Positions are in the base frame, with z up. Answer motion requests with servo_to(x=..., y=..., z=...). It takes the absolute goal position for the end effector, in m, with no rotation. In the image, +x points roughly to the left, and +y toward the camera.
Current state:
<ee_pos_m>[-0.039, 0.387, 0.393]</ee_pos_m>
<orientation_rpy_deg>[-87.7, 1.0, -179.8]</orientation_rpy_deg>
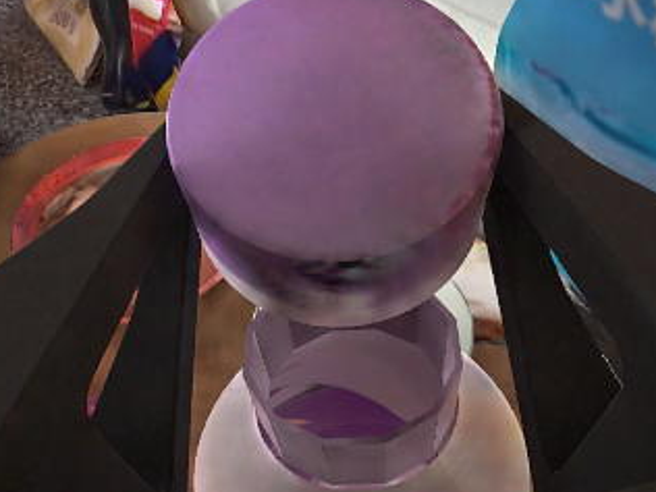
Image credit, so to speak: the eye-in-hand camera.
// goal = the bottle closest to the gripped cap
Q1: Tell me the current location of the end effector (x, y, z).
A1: [-0.039, 0.387, 0.393]
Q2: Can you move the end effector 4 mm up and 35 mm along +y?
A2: servo_to(x=-0.039, y=0.422, z=0.397)
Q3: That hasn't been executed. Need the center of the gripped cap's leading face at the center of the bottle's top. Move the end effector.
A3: servo_to(x=-0.039, y=0.399, z=0.358)
